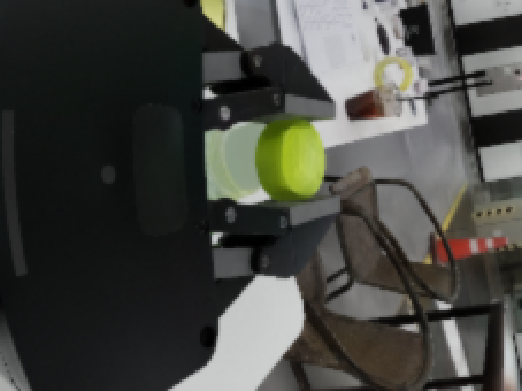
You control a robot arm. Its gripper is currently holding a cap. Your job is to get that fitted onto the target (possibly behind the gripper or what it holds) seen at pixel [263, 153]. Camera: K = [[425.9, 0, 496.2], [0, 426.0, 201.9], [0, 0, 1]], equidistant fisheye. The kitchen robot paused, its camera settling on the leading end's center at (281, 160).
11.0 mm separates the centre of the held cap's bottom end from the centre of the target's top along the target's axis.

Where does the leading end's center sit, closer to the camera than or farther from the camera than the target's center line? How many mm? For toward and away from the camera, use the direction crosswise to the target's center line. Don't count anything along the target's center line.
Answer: Closer, 5.5 mm
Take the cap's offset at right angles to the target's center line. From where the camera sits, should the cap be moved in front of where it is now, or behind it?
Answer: behind
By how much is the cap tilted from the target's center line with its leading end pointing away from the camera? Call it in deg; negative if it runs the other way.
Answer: +7.5
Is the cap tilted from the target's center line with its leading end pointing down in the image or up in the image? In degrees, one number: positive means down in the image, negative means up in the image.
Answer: -6.7
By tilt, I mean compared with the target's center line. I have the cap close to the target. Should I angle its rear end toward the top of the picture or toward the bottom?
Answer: Top
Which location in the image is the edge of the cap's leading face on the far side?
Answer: (303, 155)
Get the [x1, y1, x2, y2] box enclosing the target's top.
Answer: [244, 121, 280, 185]
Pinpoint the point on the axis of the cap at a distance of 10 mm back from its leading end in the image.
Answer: (302, 159)
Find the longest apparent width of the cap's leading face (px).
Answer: 82 px
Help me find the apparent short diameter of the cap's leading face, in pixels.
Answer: 49 px
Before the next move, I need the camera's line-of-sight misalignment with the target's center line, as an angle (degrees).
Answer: 56.8 degrees
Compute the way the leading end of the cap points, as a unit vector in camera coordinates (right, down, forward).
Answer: [-0.99, 0.02, 0.16]
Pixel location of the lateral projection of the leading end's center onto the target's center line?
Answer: (285, 147)
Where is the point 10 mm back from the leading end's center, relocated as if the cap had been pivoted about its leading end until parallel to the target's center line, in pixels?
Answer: (303, 155)
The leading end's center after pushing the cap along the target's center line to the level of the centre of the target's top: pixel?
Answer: (258, 166)
